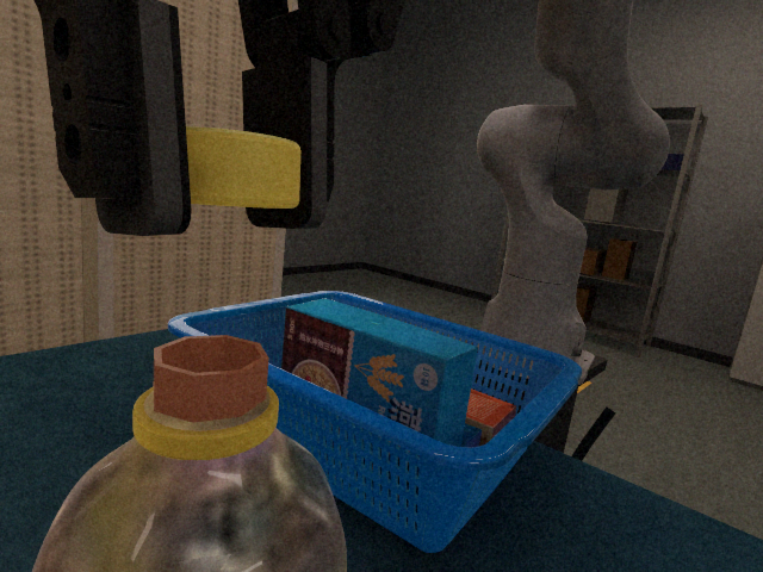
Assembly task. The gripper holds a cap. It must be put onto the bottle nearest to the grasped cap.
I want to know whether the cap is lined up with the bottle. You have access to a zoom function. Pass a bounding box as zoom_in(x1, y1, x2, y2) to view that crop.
zoom_in(90, 70, 420, 400)
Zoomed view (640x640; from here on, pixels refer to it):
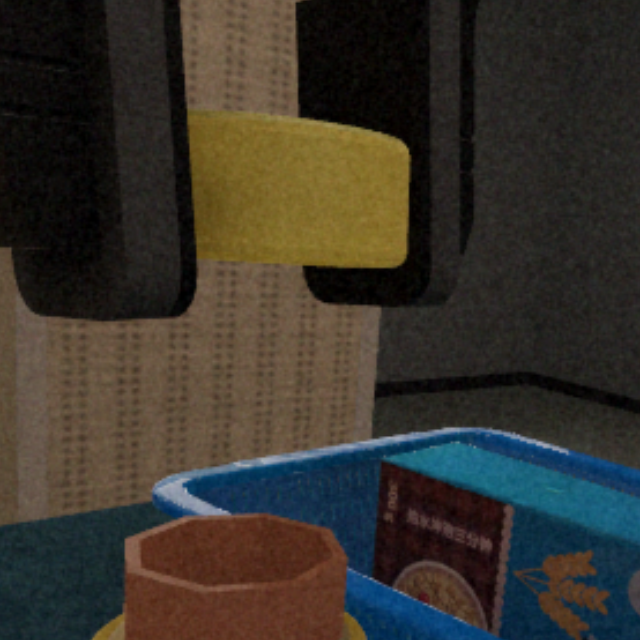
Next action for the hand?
Swing the cap's back end 2 degrees right and 2 degrees toward the camera, pivoting on its lower end. Shift the cap 2.1 mm left and 4.9 mm toward the camera. Then slide it straight on.
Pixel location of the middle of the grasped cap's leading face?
(270, 259)
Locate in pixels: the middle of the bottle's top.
(237, 548)
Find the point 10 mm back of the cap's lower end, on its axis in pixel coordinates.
(271, 165)
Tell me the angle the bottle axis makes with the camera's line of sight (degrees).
68
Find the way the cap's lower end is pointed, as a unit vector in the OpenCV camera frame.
[-0.07, 0.98, 0.18]
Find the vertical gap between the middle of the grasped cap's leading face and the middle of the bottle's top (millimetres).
31.8
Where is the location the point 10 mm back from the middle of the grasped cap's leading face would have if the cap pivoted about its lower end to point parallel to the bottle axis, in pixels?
(275, 166)
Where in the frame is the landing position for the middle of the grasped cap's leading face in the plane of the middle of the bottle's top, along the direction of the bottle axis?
(257, 532)
